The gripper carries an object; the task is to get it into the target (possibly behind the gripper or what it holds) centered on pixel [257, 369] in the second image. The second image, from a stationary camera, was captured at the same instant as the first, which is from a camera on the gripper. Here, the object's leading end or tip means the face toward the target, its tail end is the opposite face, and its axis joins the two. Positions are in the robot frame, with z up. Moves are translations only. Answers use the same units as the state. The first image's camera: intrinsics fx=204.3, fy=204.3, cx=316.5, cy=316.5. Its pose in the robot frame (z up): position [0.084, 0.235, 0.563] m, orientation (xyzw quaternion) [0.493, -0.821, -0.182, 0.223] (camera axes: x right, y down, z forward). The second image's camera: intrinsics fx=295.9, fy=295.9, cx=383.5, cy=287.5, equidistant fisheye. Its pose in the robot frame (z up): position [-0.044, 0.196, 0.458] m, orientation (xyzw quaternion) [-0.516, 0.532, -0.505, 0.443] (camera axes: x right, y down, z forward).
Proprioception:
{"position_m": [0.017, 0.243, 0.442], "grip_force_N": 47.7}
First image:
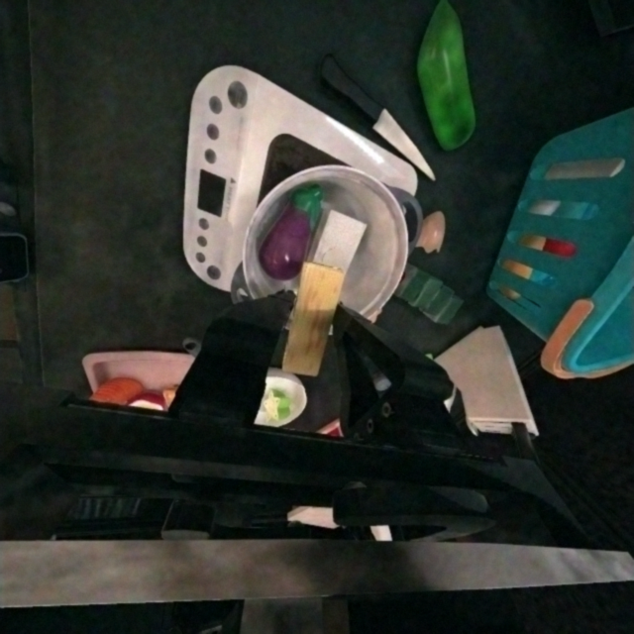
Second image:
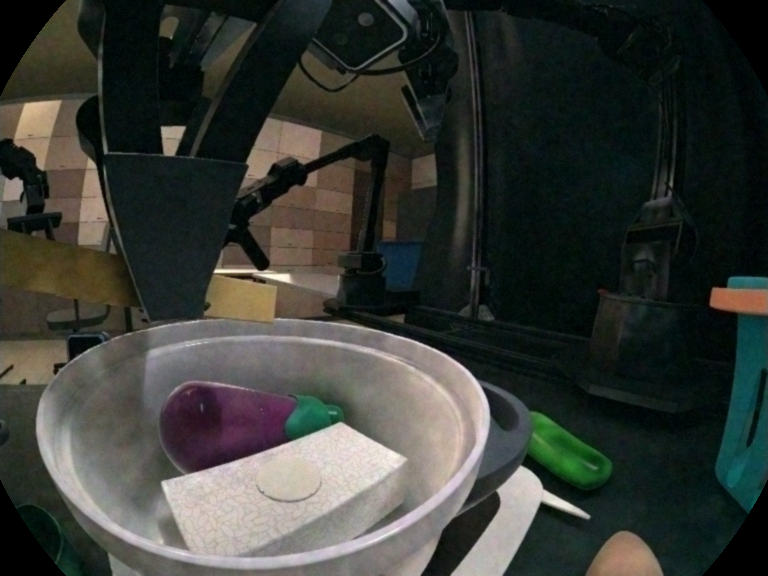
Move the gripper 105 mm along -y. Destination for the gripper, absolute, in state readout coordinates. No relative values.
[0.017, 0.138, 0.442]
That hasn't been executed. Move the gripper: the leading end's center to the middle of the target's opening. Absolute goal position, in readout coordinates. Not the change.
[0.036, 0.215, 0.424]
